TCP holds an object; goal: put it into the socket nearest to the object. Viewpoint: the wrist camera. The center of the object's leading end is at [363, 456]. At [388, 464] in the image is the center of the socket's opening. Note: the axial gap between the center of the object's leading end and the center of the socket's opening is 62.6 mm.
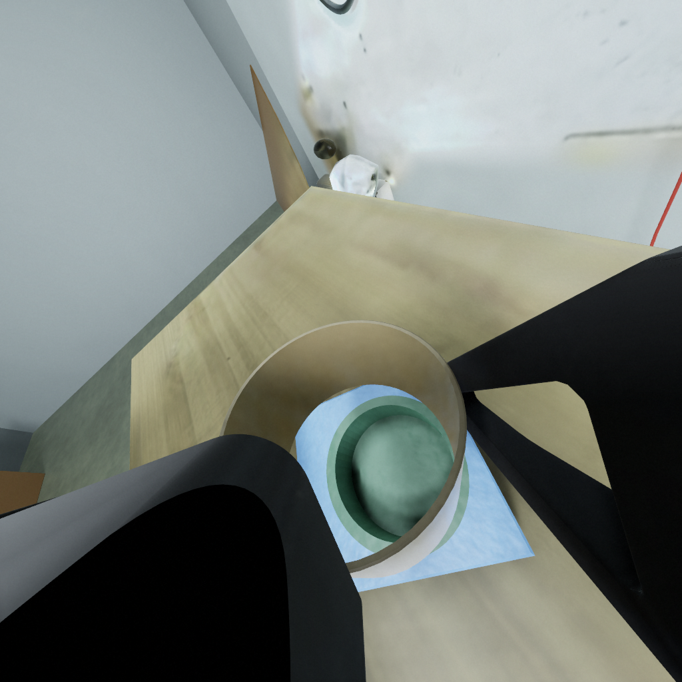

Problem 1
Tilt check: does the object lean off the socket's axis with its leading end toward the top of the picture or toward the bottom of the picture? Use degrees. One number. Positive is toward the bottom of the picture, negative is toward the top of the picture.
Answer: 13.1
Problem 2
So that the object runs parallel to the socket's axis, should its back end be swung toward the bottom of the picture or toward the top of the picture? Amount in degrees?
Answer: Down, 13.1 degrees
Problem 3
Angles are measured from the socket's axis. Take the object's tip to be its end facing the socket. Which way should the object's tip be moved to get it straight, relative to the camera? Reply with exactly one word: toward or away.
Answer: toward
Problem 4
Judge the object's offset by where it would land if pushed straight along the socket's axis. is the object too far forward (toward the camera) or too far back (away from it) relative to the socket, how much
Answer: too far forward, 7.6 mm
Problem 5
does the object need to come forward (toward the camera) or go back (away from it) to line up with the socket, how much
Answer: back, 7.6 mm
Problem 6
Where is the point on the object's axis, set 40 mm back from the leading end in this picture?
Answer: [335, 416]
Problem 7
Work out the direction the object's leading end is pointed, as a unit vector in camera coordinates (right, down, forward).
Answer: [0.30, 0.67, 0.68]
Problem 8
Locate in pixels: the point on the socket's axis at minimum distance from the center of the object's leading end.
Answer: [349, 450]
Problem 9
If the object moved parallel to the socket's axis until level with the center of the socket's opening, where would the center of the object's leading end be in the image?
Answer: [399, 469]
